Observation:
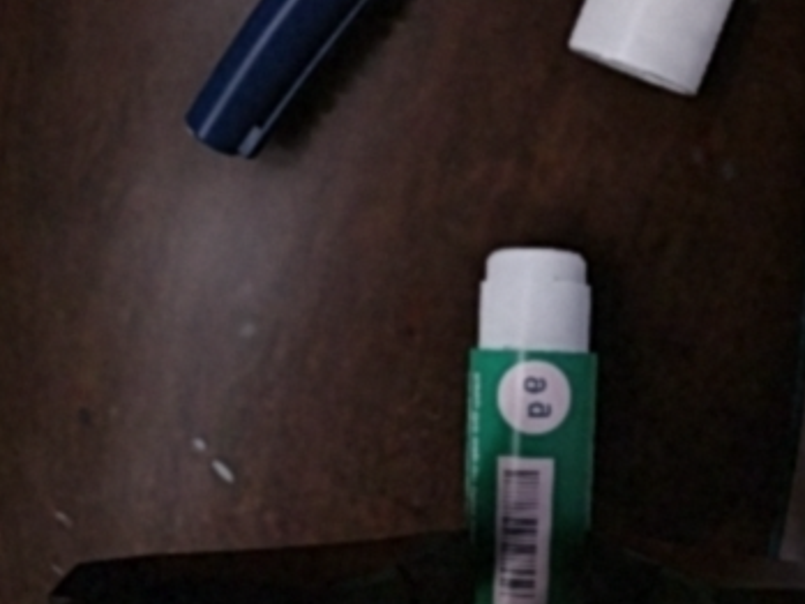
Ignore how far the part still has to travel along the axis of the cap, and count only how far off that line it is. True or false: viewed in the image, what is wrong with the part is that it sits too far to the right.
False
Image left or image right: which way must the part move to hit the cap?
Image right
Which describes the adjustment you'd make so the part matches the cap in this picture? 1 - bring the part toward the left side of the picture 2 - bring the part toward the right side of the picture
2
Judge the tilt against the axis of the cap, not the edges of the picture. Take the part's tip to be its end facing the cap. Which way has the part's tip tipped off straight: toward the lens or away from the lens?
Away from the lens, by 21°.
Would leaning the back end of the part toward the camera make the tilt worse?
Yes
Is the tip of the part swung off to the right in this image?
No.
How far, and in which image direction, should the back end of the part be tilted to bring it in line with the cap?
19° to the left
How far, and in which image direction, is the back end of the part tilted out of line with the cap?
19° to the right
